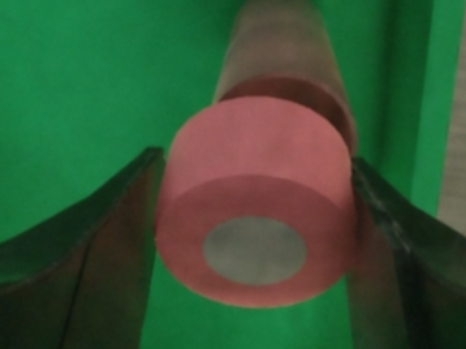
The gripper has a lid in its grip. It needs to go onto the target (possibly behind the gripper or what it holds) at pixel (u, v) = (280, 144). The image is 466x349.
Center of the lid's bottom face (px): (258, 170)
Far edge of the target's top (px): (279, 210)
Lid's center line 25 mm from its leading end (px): (254, 252)
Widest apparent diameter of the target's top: 154 px
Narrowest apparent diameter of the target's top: 138 px
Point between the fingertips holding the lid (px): (258, 145)
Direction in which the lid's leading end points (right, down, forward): [0.04, -0.58, 0.81]
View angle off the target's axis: 26°
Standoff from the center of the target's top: 16 mm
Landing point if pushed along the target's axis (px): (260, 141)
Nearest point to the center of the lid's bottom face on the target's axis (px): (281, 173)
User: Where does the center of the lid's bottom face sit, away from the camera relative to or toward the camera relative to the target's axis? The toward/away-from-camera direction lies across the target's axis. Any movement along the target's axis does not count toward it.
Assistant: Toward
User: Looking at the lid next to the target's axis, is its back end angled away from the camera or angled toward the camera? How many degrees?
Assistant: Away, 14°
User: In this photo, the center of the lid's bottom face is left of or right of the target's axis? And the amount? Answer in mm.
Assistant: Left, 5 mm
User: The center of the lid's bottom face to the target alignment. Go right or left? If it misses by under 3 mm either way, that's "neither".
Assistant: Right
